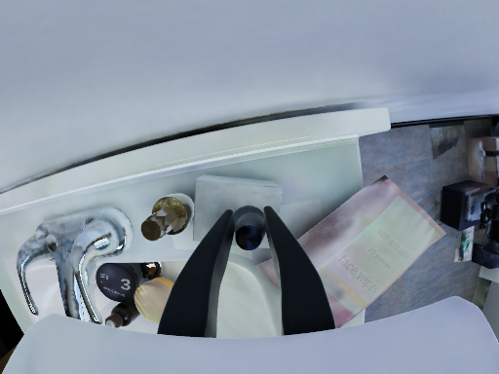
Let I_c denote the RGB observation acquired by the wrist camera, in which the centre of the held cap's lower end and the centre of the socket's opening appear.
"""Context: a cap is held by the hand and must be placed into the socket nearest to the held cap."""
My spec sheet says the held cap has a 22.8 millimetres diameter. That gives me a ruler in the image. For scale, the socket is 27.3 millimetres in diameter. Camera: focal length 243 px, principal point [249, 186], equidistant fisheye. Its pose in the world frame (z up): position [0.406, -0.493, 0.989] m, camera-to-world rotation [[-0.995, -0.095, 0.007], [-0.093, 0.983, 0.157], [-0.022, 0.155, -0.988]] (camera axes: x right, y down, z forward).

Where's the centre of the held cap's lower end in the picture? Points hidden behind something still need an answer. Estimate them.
[251, 227]
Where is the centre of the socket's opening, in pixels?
[248, 222]
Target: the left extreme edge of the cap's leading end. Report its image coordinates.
[236, 226]
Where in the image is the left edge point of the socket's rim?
[231, 221]
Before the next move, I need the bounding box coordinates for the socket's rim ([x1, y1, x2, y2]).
[231, 205, 266, 238]
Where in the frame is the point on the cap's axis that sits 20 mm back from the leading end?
[249, 232]
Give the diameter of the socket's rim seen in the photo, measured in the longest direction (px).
35 px
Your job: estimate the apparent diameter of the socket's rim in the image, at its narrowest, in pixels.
33 px
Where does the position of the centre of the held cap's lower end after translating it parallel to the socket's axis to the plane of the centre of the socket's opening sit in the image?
[251, 225]
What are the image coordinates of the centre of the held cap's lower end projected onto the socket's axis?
[248, 224]
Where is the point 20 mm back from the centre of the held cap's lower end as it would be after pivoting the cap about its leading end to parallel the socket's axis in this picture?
[250, 236]
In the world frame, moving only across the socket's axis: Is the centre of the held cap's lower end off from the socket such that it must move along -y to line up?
yes
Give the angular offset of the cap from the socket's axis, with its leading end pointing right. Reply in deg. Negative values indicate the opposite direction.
2.5
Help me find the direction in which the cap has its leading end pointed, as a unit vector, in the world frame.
[-0.05, 0.13, -0.99]
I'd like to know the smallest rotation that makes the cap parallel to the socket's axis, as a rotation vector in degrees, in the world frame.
[-7, -3, 0]
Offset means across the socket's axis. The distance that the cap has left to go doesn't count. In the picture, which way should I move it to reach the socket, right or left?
left
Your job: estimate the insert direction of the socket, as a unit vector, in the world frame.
[0.00, 0.00, -1.00]
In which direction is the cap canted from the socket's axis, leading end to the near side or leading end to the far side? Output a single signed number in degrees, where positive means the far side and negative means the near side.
7.6
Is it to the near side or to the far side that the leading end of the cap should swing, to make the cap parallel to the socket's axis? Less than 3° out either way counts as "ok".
near side
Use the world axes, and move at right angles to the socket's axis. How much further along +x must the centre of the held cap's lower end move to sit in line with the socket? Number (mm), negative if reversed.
2.3
